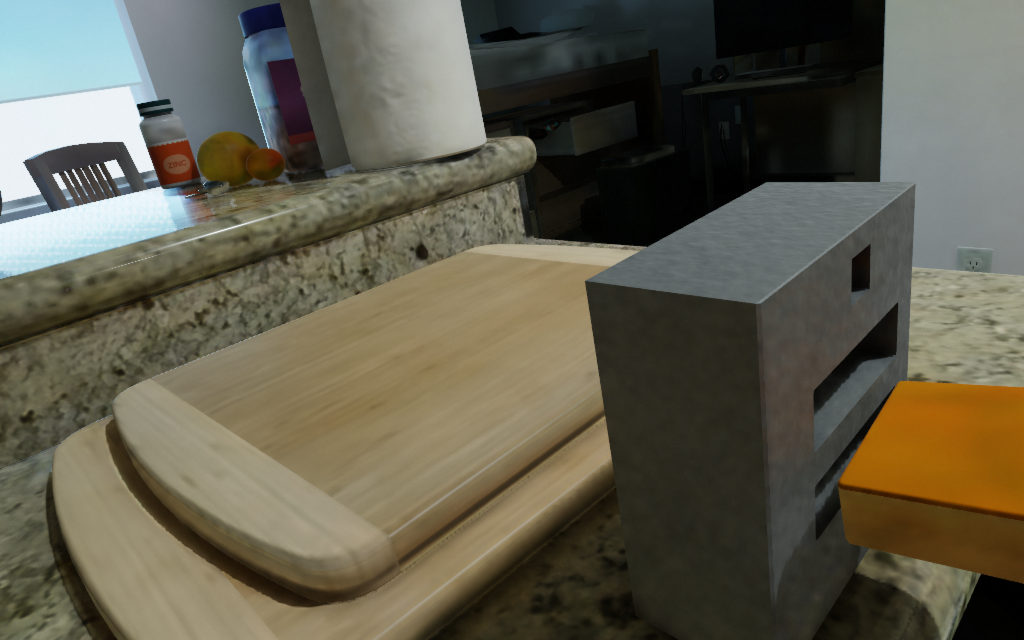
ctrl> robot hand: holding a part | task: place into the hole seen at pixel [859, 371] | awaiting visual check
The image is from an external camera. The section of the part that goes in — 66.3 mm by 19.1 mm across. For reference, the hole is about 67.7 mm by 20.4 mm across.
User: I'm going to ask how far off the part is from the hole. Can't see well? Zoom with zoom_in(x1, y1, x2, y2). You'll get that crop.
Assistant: zoom_in(554, 140, 1024, 610)
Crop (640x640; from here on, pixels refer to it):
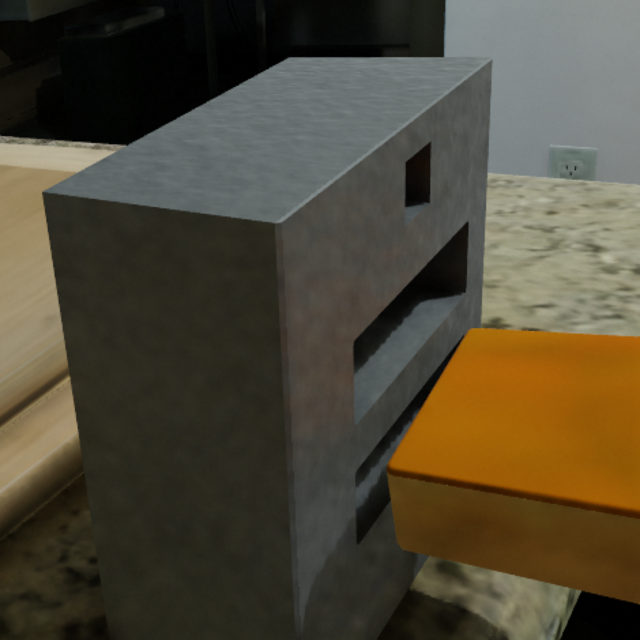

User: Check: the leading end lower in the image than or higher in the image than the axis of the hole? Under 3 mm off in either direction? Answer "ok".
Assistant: lower

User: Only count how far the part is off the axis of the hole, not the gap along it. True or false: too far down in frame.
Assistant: True

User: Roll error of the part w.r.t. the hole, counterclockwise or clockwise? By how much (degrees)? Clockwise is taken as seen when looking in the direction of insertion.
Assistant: 2° clockwise

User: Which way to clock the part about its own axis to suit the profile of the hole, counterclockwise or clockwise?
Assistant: counterclockwise

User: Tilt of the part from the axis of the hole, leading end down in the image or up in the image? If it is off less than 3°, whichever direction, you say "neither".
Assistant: down
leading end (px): (433, 426)
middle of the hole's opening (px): (416, 315)
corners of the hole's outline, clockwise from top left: (468, 219), (466, 293), (354, 427), (353, 342)
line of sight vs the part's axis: 74°
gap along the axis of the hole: 8.5 mm
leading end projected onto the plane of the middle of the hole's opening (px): (393, 415)
